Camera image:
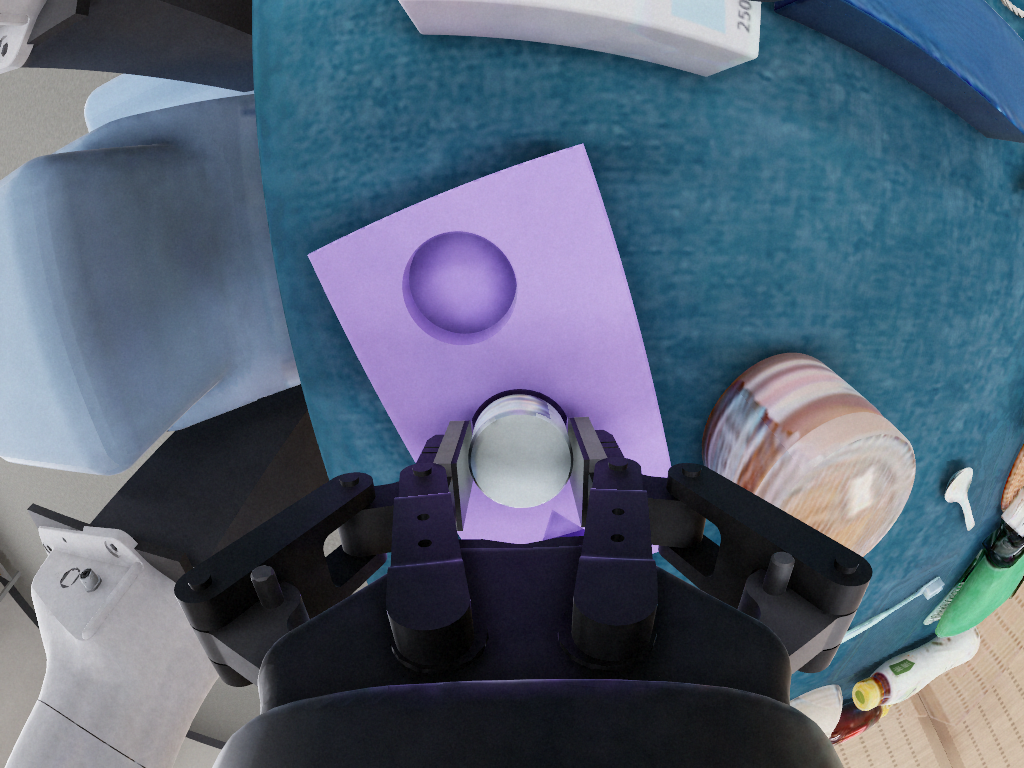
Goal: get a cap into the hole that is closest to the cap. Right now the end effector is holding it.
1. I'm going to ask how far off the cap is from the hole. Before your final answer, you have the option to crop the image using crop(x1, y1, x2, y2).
crop(420, 350, 600, 530)
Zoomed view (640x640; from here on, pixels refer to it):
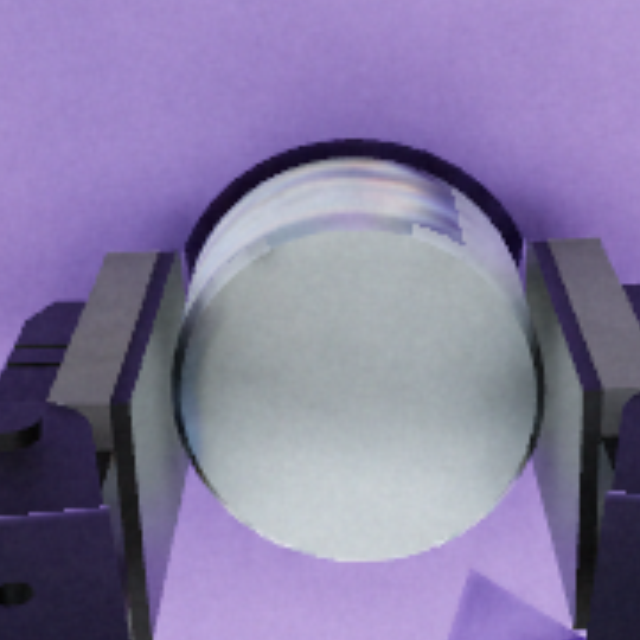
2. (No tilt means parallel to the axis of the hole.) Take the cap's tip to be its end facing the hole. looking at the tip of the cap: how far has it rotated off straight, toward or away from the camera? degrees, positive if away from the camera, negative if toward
+11°
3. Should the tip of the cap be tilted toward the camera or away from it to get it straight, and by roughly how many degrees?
Toward the camera, 11°
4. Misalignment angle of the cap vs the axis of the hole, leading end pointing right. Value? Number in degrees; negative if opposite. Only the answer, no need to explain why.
0
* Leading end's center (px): (356, 323)
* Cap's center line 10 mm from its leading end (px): (358, 365)
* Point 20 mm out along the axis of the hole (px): (362, 421)
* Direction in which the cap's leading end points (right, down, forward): [0.00, -0.27, 0.96]
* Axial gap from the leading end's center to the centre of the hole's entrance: 3.8 mm
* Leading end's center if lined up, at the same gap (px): (357, 323)
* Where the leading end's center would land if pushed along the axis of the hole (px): (355, 302)
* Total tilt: 11 deg
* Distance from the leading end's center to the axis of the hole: 0.1 mm
